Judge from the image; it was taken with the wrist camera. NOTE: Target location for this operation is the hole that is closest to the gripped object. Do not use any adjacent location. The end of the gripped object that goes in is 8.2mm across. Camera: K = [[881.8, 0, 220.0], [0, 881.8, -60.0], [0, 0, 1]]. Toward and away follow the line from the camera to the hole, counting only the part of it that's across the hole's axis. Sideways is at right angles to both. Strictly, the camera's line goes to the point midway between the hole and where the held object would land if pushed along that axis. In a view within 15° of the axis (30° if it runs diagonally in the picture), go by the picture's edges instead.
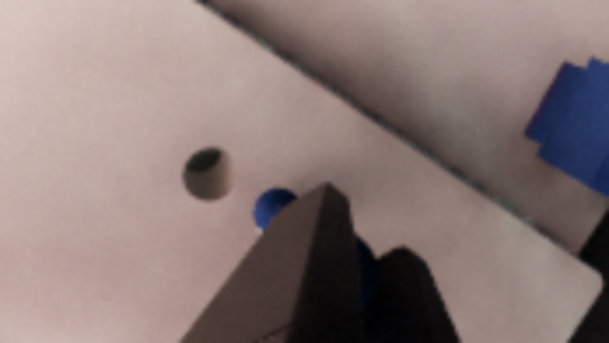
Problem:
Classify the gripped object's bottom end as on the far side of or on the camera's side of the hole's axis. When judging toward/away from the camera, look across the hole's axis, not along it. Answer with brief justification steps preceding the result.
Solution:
Leading end at [275, 210], hole at [210, 174]
Gap along the axis ≈ 1.5 mm
Pushed straight in, it lands at [273, 206]
Its miss has a component of 59.2 px away from the camera
Scale that way ≈ 5.62 px/mm
Offset = 59.2 / 5.62 = 10.5 mm
So: far side
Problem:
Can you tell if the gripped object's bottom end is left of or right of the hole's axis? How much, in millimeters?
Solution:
6.8 mm right
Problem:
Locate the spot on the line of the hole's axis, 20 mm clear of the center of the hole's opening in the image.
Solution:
[232, 221]
